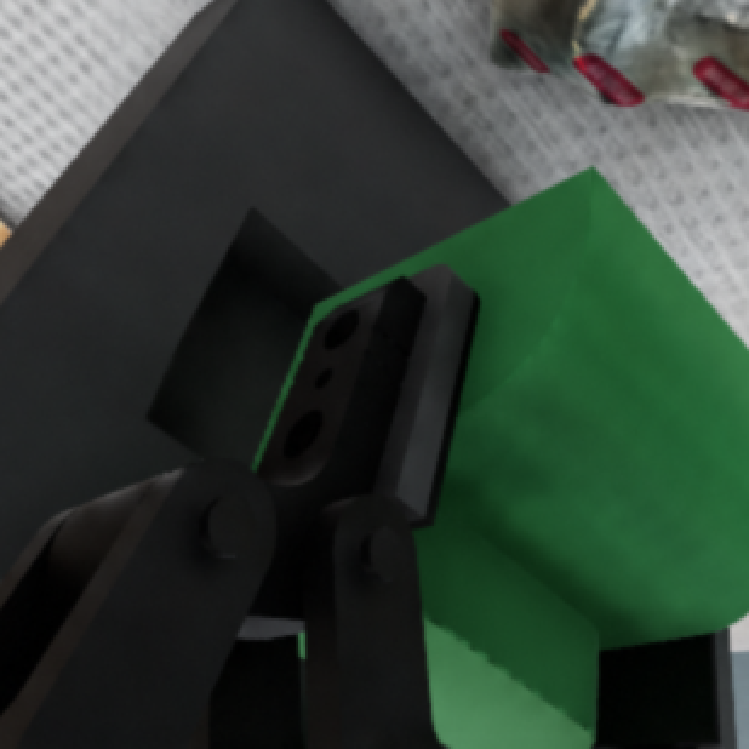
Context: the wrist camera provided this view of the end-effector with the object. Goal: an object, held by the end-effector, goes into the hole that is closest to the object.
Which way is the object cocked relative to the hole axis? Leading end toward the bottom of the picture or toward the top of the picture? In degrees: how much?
Down, 1 degree
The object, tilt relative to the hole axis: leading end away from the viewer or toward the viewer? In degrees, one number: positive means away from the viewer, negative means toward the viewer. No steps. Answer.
+1
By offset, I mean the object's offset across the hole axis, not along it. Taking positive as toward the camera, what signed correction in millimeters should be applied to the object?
-11.8 mm
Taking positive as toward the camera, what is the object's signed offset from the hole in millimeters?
+11.8 mm
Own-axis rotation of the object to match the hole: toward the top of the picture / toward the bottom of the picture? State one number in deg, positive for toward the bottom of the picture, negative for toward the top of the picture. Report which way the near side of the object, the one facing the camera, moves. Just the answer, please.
0
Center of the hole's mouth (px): (314,387)
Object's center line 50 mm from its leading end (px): (631,452)
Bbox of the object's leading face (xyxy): [226, 309, 510, 742]
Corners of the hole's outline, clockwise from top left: (251,205), (431,368), (382,586), (140,414)
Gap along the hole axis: 20.7 mm
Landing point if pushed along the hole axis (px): (310,544)
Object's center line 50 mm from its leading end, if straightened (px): (634,457)
